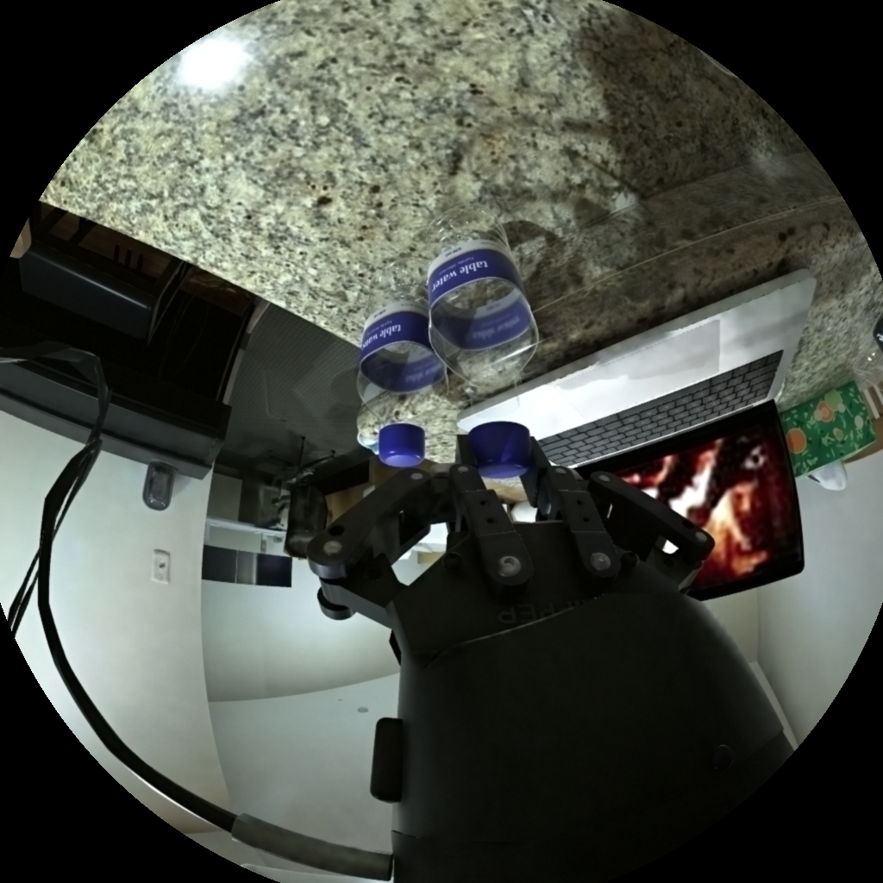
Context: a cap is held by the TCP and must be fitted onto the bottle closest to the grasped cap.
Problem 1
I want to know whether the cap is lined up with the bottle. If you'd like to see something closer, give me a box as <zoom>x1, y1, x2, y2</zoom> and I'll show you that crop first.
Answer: <zoom>430, 370, 550, 490</zoom>
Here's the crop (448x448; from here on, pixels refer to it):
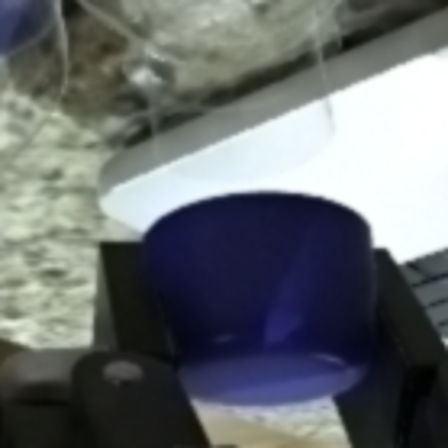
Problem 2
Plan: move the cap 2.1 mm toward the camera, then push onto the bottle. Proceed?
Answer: Not yet. Swing the cap's tail end 4° right, pivoting on its leading end. Then make that move, and slide it straight on.
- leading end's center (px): (257,240)
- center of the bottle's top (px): (244,141)
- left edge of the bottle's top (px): (153,153)
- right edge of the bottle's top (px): (335,129)
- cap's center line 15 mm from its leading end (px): (261,345)
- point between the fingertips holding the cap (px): (240,306)
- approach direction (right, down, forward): [-0.04, -0.92, 0.39]
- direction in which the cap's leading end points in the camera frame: [0.03, -0.92, 0.38]
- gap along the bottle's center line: 14.2 mm
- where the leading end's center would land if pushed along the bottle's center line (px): (245,147)
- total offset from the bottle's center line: 2.1 mm
